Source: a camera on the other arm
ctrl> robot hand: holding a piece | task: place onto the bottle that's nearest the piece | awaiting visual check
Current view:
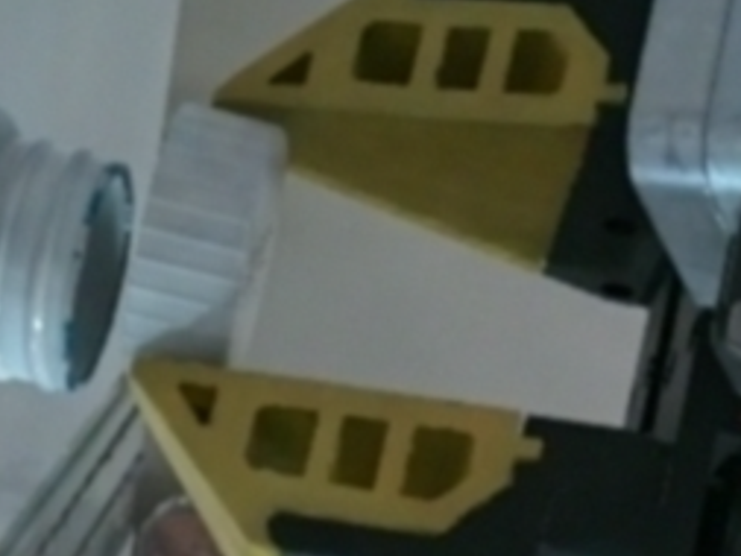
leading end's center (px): (157, 240)
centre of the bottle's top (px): (102, 278)
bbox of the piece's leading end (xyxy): [121, 102, 192, 375]
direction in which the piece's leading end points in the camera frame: [-0.97, -0.23, -0.13]
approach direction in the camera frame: [-0.97, -0.22, -0.08]
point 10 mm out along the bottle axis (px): (168, 294)
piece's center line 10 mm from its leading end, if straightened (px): (223, 256)
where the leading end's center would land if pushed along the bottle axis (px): (112, 229)

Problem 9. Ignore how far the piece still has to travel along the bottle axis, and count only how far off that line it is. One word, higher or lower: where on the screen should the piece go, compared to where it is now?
lower

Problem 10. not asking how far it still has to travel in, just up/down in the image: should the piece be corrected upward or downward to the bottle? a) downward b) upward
a

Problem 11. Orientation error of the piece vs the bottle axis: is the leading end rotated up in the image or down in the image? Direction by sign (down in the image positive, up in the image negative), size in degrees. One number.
-0.5

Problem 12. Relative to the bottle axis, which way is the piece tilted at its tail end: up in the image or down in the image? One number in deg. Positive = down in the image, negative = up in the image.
0.5

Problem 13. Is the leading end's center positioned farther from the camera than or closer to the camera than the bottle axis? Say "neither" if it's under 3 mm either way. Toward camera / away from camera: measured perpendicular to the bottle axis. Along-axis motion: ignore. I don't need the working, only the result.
neither
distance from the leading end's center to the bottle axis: 0.75 cm
